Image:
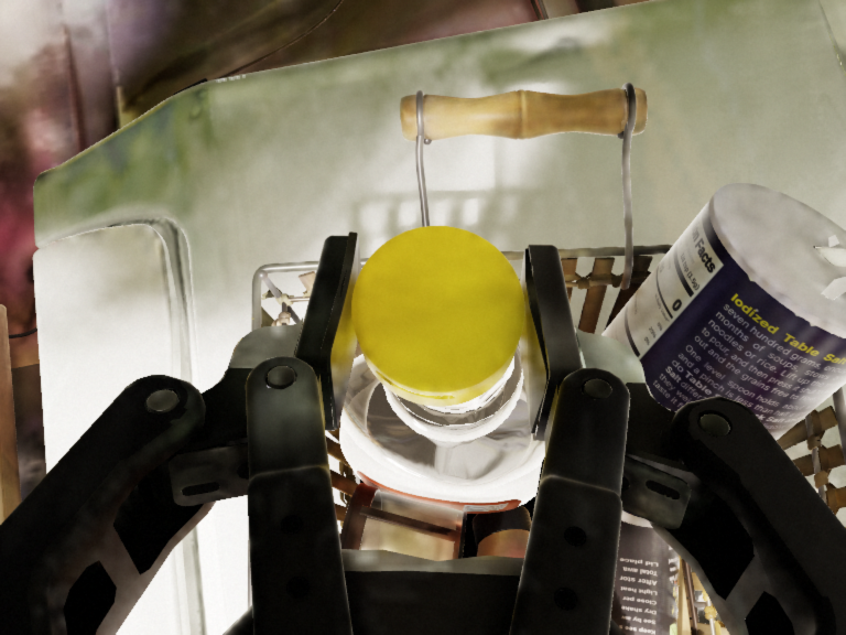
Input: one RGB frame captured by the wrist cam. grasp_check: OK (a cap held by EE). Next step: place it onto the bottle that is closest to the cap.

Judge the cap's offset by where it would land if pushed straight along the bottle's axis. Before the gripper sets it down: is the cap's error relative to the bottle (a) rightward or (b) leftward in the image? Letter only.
b
